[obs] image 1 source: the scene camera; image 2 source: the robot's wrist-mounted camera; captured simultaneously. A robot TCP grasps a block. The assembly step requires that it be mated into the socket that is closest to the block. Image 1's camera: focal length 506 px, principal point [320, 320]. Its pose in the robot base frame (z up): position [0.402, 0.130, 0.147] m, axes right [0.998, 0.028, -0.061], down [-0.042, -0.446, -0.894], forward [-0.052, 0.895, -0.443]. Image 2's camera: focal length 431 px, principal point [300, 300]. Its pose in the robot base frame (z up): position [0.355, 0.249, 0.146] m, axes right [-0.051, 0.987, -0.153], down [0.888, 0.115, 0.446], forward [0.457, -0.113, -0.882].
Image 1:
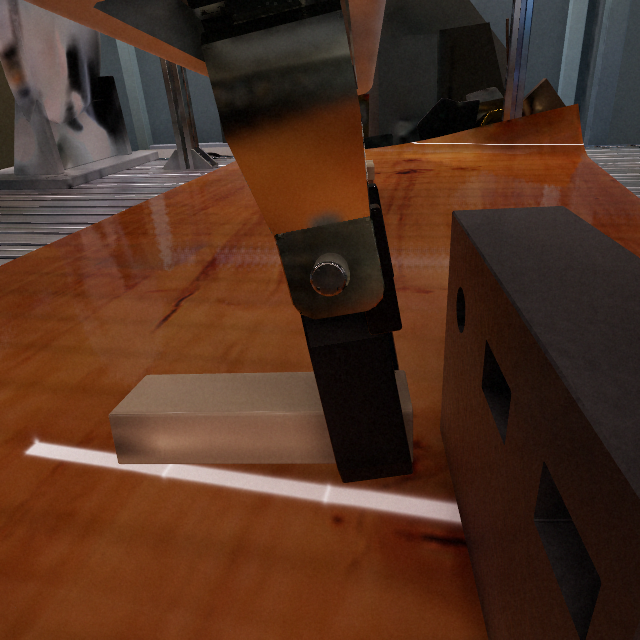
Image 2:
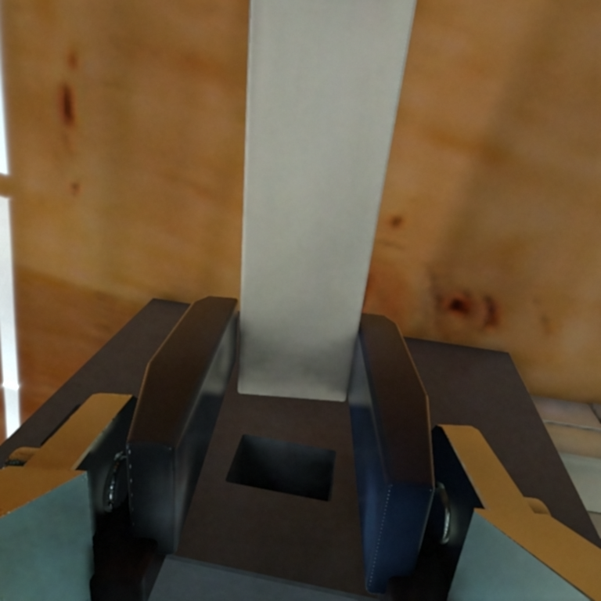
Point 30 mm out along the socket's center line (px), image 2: [292, 365]
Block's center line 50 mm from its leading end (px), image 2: [315, 159]
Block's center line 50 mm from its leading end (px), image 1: [221, 415]
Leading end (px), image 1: [408, 413]
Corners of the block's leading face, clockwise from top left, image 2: [245, 356], [340, 363], [345, 402], [237, 394]
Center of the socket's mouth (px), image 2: [283, 465]
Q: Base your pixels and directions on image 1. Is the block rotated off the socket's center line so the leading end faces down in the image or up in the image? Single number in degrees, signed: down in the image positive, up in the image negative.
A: 0
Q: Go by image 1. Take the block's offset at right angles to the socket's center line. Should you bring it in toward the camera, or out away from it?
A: In toward the camera
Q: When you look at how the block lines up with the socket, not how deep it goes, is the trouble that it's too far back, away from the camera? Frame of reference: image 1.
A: Yes
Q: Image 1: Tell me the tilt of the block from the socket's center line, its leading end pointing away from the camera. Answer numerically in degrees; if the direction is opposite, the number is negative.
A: 0
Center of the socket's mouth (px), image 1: [494, 389]
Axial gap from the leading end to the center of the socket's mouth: 21.4 mm
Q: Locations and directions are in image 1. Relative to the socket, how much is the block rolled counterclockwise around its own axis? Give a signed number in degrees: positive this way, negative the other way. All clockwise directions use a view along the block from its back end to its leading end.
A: 8
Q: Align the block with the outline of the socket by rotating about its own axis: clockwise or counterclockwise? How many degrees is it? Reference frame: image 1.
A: Clockwise, 8 degrees
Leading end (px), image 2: [292, 378]
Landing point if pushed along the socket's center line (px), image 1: [492, 412]
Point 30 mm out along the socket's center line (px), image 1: [375, 391]
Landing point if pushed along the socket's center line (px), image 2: [286, 444]
